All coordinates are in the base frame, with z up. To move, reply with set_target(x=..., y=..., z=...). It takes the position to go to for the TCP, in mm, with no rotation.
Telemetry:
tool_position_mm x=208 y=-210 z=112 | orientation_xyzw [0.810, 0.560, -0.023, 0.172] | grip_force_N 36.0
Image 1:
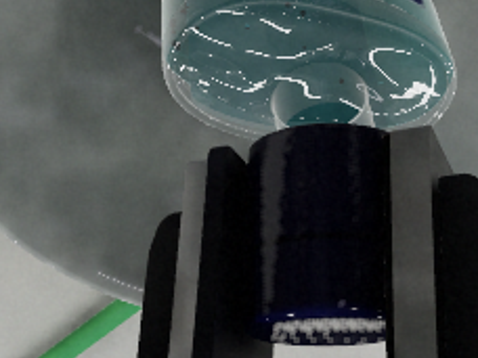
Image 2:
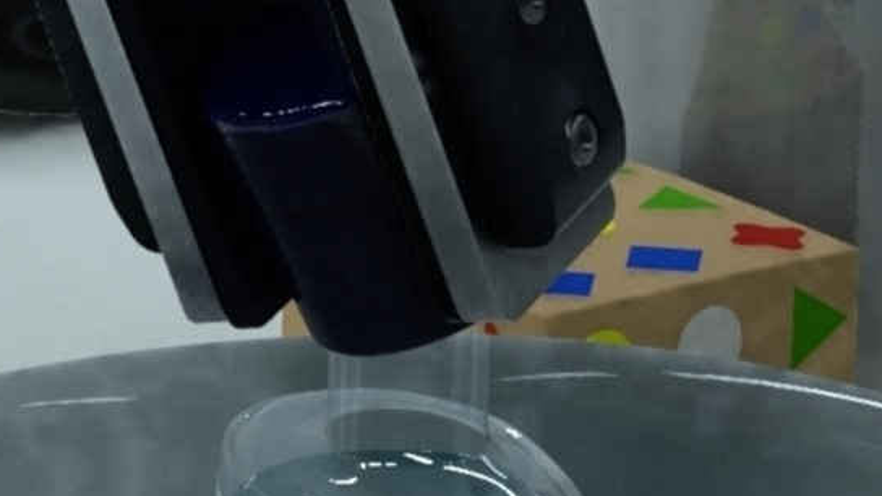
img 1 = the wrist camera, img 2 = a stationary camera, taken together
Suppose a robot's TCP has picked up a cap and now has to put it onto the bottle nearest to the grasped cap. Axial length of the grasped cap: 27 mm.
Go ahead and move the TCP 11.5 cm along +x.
set_target(x=323, y=-210, z=112)

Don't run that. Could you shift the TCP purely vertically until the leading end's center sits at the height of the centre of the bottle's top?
set_target(x=208, y=-210, z=98)
